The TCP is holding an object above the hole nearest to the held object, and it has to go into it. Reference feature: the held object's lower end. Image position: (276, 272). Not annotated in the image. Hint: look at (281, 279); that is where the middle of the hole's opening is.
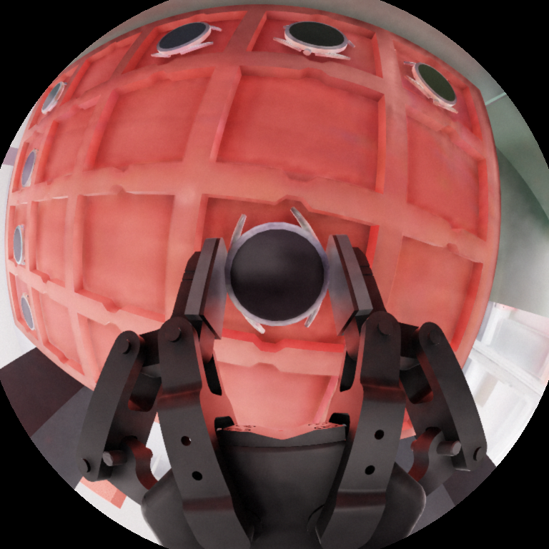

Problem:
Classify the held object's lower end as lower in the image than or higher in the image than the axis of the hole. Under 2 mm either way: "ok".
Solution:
higher
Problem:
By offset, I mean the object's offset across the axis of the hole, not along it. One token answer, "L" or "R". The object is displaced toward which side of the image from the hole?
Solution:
L
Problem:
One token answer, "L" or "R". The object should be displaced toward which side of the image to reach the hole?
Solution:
R
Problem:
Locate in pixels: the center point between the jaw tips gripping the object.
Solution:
(277, 257)
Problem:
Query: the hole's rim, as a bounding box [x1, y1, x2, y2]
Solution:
[188, 184, 381, 359]
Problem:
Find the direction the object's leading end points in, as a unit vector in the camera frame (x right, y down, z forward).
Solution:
[-0.01, -0.19, 0.98]
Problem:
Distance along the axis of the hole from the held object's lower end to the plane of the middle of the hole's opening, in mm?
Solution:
Unclear when looking along the axis: roughly 0 to 5 mm. A side view would settle it.
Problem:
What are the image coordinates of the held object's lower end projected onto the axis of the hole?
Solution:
(281, 280)
